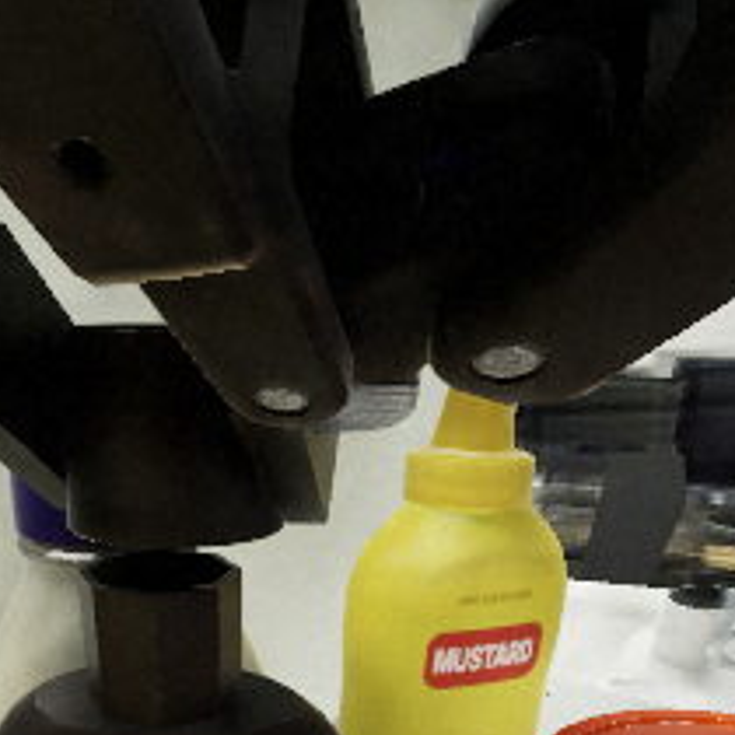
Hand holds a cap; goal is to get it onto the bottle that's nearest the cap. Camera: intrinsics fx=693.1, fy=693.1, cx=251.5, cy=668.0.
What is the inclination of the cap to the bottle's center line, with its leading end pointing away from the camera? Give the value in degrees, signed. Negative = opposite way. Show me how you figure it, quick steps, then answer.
If it were straight, the cap would be seen about 77° from end-on
It's seen about 78° from end-on
Its top leans 78 - 77 = 1° further from the camera, so its leading end points nearer to the camera
Final answer: -1
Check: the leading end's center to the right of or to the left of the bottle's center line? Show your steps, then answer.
Leading end at [177, 523], bottle at [159, 568]
Gap along the axis ≈ 8.6 mm
Pushed straight on, it lands at [179, 578]
Its miss has a component of 19.8 px to the right
Scale that way ≈ 6.36 px/mm
Offset = 19.8 / 6.36 = 3.1 mm
Final answer: Right
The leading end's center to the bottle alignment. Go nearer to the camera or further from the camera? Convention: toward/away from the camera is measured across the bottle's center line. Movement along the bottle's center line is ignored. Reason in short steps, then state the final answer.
Leading end at [177, 523], bottle at [159, 568]
Gap along the axis ≈ 8.6 mm
Pushed straight on, it lands at [179, 578]
Its miss has a component of 10.4 px nearer to the camera
Scale that way ≈ 1.85 px/mm
Offset = 10.4 / 1.85 = 5.6 mm
Final answer: Further
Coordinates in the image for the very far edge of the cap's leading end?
[175, 503]
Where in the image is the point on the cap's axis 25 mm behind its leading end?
[172, 338]
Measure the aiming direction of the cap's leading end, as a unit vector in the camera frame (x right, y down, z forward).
[-0.02, 0.91, 0.40]
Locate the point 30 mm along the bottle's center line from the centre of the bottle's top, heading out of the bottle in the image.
[149, 366]
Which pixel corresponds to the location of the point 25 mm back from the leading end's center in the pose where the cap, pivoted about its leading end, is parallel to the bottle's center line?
[170, 338]
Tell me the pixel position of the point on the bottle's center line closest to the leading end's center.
[156, 515]
